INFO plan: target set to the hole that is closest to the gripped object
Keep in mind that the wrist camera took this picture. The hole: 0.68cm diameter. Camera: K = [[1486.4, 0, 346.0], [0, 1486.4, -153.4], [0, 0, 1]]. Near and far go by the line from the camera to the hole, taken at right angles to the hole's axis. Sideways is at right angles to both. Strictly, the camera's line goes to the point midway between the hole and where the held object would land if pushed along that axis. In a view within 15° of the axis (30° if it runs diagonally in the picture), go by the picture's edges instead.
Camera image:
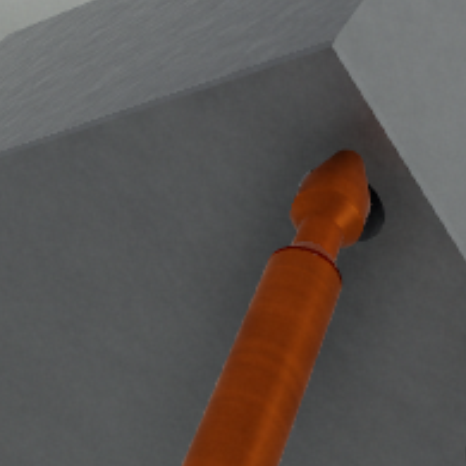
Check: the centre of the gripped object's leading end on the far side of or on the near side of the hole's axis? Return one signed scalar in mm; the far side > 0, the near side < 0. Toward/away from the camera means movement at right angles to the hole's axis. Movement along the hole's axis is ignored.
-6.0
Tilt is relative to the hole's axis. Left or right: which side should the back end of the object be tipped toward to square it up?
Left
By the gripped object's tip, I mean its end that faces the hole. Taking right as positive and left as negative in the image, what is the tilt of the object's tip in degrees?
-8°
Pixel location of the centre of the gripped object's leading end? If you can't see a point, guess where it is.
[349, 159]
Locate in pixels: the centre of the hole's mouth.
[341, 204]
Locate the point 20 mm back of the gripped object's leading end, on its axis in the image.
[264, 378]
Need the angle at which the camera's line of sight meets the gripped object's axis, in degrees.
43°
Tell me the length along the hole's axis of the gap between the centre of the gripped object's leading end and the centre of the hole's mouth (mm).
1.6 mm
